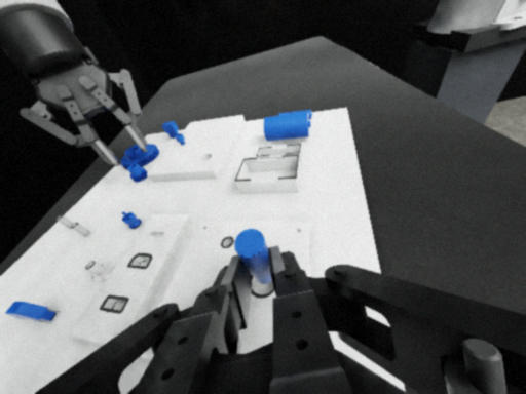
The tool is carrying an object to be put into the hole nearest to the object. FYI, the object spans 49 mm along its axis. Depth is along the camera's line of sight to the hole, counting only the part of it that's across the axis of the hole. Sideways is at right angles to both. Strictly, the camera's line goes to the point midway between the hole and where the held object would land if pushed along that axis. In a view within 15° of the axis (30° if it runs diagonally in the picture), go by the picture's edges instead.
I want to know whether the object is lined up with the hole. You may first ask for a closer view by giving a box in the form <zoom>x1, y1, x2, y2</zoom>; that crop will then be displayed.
<zoom>230, 200, 340, 310</zoom>
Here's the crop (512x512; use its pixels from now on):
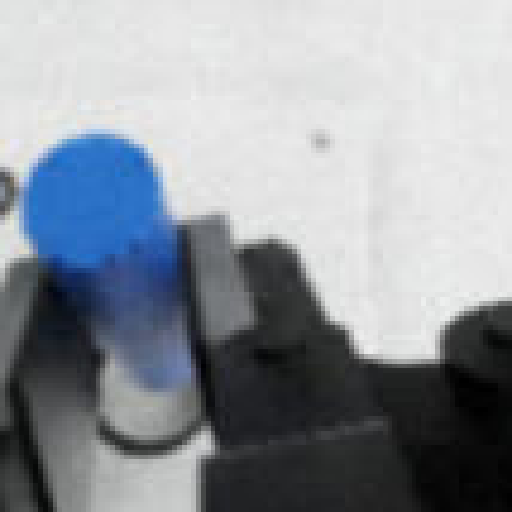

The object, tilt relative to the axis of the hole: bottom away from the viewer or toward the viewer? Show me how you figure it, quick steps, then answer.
Bottom at [161, 336]
30 mm back along its center line: [122, 261]
If it were straight, that would be at [110, 236]
The difference has a component of 26.8 px toward the viewer
At about 6.77 px/mm, that's 26.8 / 6.77 = 4.0 mm
Its tail end leans asin(4.0 / 30) = 8° that way, so its bottom points away from the viewer
Answer: Away

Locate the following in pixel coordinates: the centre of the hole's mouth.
[151, 383]

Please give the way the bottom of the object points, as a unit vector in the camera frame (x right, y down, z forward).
[0.17, 0.60, 0.78]

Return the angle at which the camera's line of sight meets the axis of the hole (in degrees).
25°

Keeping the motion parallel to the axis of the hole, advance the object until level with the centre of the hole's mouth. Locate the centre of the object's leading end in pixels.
[173, 362]

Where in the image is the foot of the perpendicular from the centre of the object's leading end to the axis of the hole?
[137, 358]
